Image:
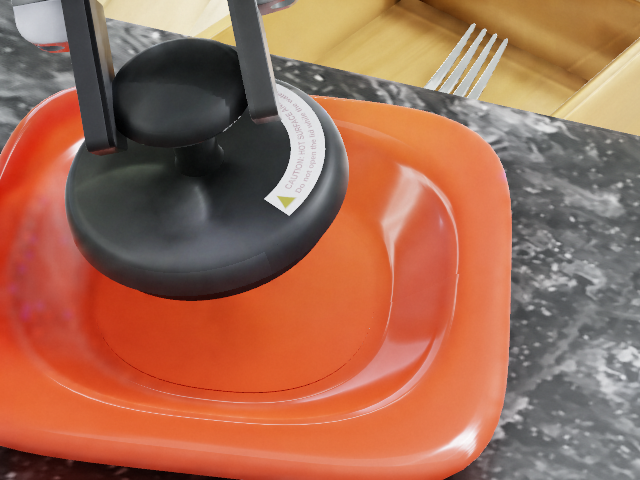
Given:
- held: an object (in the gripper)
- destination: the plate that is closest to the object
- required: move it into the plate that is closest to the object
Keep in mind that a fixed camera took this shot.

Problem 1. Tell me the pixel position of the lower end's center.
[212, 204]
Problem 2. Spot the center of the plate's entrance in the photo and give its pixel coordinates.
[237, 249]
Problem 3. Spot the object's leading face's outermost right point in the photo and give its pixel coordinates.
[336, 188]
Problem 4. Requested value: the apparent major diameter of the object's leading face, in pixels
250 px
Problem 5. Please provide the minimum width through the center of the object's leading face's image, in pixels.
177 px
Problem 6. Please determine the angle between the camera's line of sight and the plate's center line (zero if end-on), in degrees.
47°
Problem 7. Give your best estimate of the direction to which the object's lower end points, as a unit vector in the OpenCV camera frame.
[0.15, 0.66, 0.74]
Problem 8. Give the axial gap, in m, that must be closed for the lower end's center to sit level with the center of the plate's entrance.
0.0176 m
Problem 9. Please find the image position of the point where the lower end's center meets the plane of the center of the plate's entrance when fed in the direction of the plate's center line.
[212, 252]
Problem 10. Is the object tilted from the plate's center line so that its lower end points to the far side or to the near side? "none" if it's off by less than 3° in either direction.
far side
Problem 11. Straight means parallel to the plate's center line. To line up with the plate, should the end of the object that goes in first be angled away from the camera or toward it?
toward
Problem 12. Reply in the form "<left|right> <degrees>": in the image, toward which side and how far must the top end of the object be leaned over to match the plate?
right 11
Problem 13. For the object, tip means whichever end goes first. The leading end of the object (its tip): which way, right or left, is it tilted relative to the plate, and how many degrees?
Right, 11°
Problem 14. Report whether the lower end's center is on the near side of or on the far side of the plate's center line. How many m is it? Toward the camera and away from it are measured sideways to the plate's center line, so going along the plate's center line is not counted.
near side, 0.0013 m
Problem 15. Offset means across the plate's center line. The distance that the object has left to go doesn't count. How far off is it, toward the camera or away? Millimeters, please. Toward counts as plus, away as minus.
+1.3 mm
